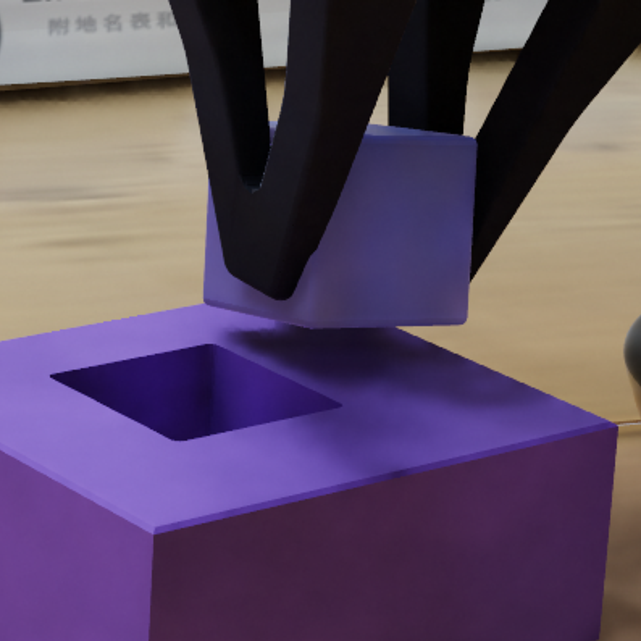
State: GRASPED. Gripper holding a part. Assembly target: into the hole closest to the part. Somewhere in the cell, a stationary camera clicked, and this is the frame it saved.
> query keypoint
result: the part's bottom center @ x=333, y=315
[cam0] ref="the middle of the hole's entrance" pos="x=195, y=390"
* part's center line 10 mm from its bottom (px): x=337, y=247
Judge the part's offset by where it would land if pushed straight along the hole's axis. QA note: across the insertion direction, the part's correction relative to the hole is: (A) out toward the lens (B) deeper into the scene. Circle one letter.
A
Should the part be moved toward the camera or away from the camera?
toward the camera
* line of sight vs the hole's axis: 71 degrees
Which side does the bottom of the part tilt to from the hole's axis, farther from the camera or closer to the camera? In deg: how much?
12 degrees closer
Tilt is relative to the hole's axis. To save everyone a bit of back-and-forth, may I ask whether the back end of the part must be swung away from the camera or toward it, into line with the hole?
Toward
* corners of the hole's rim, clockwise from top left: x=45, y=375, x=212, y=342, x=346, y=406, x=176, y=442
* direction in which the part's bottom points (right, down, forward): [-0.05, 0.99, 0.11]
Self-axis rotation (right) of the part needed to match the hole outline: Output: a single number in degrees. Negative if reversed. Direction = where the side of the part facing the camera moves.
+6
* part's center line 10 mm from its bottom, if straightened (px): x=337, y=250
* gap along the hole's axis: 5 mm
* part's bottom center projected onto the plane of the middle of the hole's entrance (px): x=331, y=350
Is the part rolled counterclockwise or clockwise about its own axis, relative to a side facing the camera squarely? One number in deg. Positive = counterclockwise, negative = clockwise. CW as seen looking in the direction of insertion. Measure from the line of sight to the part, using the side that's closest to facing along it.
+34
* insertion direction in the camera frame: [-0.06, 0.95, 0.31]
